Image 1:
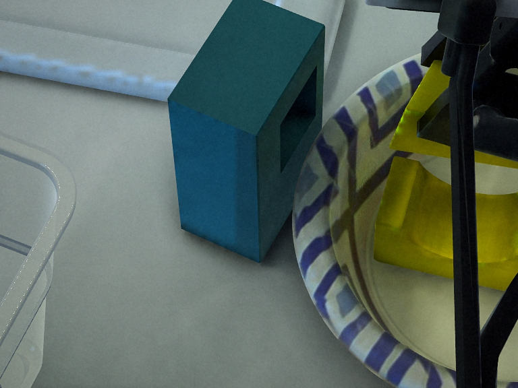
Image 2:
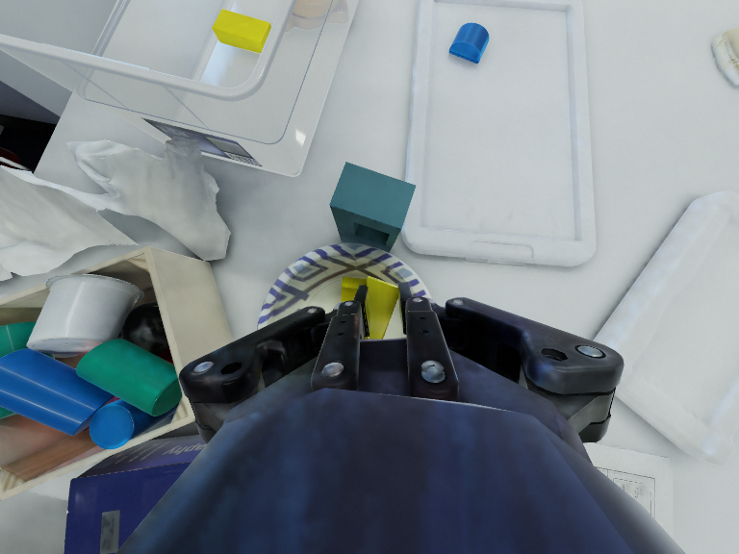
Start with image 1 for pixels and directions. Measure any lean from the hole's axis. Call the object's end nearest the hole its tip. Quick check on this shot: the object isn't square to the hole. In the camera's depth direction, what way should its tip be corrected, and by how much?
Away from the camera, 7.9°
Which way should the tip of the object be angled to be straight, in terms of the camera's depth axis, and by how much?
Away from the camera, 7.9°
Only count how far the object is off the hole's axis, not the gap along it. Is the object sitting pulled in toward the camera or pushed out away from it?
Pushed out away from the camera, 7.0 mm.
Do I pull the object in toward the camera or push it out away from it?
Pull it in toward the camera, 7.0 mm.
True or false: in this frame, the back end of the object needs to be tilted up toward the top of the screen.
True
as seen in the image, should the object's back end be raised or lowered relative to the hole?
it should be raised.
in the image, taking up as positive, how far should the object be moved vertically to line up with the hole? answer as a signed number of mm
-20.8 mm
